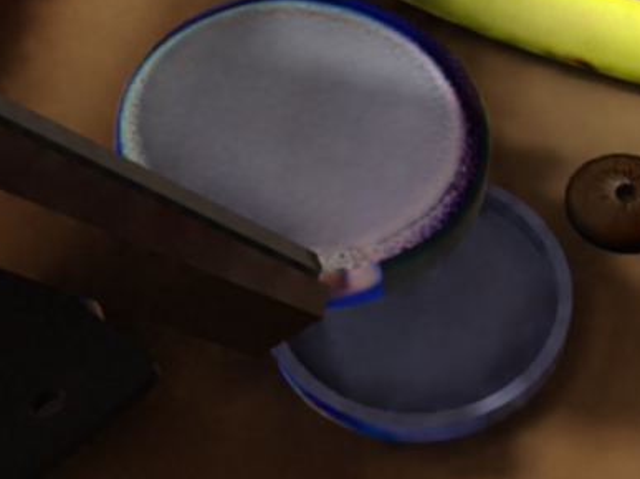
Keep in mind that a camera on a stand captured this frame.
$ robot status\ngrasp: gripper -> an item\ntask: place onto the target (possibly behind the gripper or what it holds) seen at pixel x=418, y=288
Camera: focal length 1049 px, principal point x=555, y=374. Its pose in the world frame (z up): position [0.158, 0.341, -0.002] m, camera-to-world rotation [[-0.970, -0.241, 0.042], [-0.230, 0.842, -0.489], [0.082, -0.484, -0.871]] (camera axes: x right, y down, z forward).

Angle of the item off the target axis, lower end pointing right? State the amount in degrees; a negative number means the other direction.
-4
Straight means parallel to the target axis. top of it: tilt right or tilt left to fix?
left
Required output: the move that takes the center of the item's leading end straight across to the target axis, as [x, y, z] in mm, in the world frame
[-15.0, 3.6, 0.0]
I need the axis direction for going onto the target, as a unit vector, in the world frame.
[0.00, 0.00, -1.00]
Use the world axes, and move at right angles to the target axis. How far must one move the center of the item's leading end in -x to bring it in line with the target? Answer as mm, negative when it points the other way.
15.0
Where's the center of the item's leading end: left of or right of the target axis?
Left
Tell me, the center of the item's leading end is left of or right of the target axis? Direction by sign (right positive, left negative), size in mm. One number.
-12.3
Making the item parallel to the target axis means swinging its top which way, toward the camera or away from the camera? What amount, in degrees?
Away, 3°
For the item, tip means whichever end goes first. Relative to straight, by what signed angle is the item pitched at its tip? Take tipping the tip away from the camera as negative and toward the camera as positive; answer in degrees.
-3°
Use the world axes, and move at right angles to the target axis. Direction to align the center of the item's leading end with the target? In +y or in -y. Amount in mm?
+y, 3.6 mm
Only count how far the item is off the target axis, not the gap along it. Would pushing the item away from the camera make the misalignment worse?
Yes
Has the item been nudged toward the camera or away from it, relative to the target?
Away from it
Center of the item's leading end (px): x=311, y=155
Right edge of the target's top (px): x=571, y=272
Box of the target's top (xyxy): [259, 167, 573, 427]
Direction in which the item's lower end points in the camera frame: [-0.16, 0.44, 0.88]
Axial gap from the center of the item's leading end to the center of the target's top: 19.6 mm
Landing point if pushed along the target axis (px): x=327, y=244
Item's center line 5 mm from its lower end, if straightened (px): x=306, y=128
